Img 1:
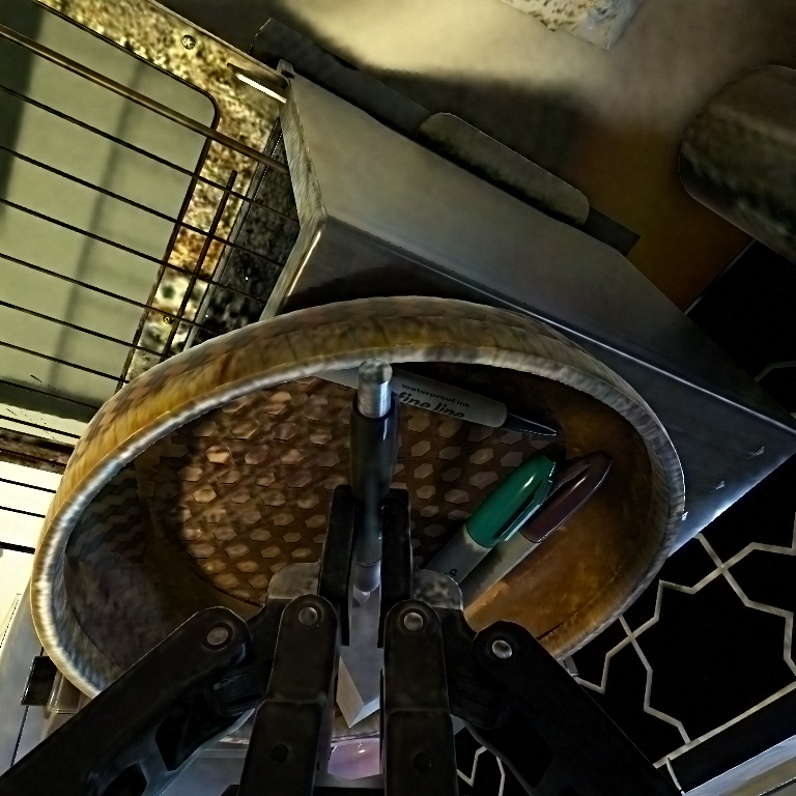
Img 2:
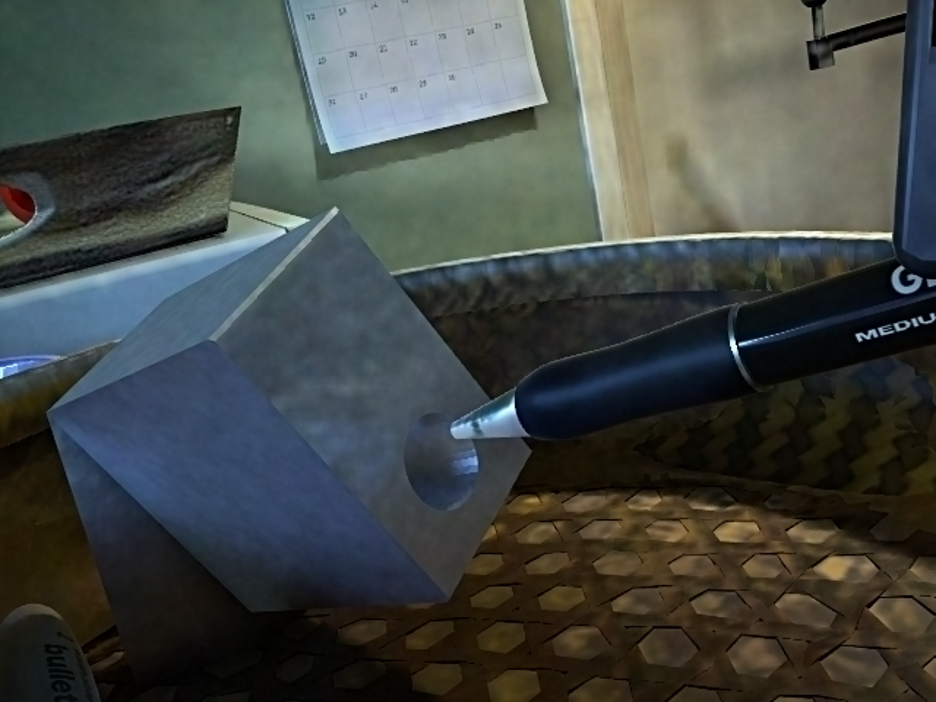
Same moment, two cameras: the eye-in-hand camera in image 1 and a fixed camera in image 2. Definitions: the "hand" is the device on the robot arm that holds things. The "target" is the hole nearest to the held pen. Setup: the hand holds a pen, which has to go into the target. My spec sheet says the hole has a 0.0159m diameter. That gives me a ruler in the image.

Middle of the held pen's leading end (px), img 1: (365, 592)
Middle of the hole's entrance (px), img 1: (351, 588)
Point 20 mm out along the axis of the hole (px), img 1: (356, 571)
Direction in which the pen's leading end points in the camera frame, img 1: [-0.06, 0.57, 0.82]
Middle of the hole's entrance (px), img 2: (442, 460)
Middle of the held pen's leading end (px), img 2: (456, 430)
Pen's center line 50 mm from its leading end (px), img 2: (769, 341)
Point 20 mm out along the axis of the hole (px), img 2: (533, 442)
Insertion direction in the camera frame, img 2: [-0.69, 0.22, 0.69]
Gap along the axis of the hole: 9.9 mm
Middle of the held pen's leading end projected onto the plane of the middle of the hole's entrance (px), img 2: (413, 440)
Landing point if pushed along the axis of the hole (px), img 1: (362, 600)

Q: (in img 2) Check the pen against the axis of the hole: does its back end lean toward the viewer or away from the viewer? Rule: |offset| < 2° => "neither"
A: Away

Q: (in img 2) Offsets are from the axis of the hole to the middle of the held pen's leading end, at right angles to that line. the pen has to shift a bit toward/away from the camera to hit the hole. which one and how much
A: away, 5.1 mm

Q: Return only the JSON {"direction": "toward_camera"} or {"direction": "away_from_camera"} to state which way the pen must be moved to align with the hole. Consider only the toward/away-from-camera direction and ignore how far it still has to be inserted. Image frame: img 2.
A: {"direction": "away_from_camera"}

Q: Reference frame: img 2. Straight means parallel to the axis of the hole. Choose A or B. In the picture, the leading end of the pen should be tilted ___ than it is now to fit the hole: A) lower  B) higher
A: B

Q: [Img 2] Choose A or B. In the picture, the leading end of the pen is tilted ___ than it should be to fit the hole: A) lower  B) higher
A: A

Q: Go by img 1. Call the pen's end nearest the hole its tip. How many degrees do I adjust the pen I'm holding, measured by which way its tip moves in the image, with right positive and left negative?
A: -5°

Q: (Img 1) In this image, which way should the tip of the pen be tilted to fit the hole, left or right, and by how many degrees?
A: Left, 5 degrees
